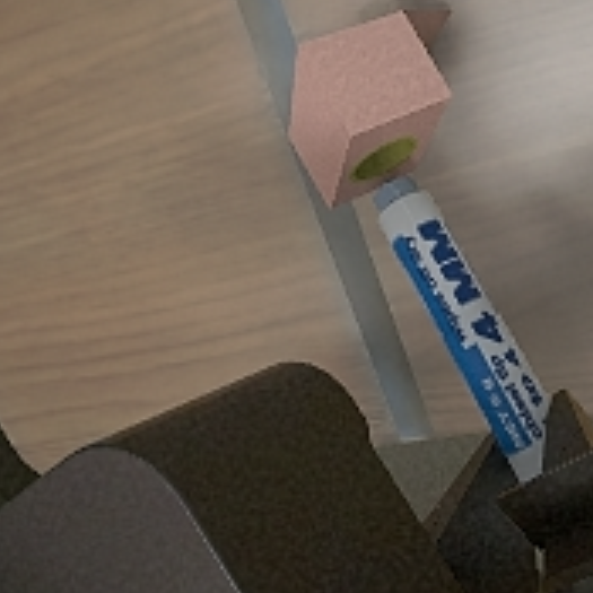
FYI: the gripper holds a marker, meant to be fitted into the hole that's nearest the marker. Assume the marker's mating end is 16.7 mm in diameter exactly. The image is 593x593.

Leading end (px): x=387, y=179
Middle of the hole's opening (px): x=384, y=160
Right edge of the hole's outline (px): x=413, y=143
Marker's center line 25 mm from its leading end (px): x=429, y=252
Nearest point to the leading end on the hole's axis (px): x=386, y=165
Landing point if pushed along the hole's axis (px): x=385, y=174

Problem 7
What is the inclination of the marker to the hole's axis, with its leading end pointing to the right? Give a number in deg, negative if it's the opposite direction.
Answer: 1

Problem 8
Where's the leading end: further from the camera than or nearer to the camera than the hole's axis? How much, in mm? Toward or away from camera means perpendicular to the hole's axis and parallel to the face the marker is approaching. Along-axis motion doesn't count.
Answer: Can't tell exactly from this view: somewhere between 9.0 mm further and 21.0 mm further. I'd look again from closer, or from another side.

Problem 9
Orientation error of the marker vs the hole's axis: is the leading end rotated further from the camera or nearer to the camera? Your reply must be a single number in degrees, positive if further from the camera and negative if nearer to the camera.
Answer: 5

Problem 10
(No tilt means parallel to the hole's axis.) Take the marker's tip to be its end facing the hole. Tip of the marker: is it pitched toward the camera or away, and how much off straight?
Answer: Away, 5°
